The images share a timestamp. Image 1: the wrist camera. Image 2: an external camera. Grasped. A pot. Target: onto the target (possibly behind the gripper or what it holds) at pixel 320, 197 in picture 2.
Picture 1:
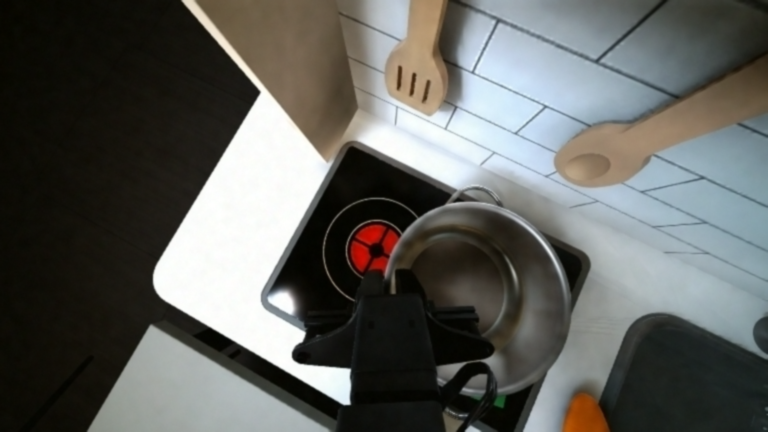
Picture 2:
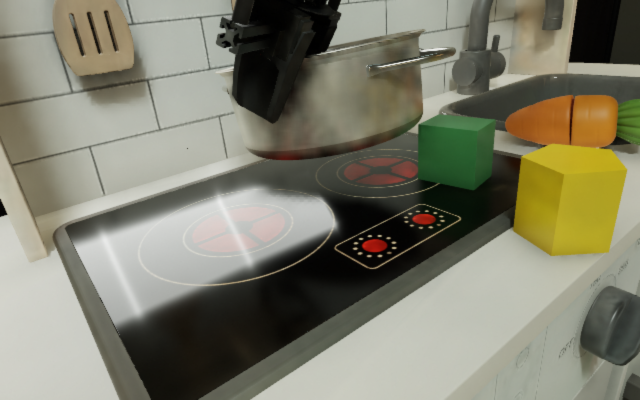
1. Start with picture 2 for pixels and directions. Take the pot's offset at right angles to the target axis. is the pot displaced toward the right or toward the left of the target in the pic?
toward the right
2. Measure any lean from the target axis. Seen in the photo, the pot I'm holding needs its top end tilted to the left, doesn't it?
No
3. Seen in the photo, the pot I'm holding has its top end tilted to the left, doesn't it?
Yes
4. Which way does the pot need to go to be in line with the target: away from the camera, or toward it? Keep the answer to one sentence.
It needs to go toward the camera.
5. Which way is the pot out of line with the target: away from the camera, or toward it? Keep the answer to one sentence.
It is out of line away from the camera.
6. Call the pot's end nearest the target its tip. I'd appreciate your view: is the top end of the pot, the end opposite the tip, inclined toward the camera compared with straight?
No
